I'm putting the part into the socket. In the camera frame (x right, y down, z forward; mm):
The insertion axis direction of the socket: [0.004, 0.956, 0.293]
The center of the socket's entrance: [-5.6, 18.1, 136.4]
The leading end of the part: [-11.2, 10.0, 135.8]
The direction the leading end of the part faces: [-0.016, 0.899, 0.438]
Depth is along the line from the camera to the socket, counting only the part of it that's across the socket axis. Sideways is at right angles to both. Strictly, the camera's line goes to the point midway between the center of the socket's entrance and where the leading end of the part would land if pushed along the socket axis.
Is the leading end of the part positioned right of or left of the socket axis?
left

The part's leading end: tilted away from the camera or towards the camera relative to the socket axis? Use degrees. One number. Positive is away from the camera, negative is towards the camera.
9

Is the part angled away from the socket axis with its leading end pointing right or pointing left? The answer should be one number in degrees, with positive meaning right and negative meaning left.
-1

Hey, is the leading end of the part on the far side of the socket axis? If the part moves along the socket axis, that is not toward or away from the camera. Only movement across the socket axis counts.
yes
